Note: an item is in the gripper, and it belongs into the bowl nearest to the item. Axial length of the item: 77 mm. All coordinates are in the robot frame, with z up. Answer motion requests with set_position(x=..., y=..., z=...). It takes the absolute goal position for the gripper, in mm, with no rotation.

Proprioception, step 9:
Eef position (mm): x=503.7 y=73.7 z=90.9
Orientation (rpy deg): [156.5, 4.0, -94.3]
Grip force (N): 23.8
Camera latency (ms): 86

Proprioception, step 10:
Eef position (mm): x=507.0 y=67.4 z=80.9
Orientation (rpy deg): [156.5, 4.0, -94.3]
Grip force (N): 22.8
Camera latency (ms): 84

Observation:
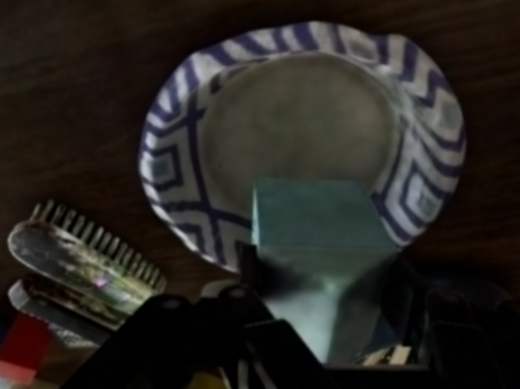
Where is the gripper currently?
x=507.0 y=67.4 z=80.9

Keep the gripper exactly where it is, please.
set_position(x=507.0, y=67.4, z=80.9)

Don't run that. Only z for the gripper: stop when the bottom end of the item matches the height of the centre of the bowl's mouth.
set_position(x=507.0, y=67.4, z=74.8)

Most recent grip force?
22.8 N

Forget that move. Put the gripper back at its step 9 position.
set_position(x=503.7, y=73.7, z=90.9)
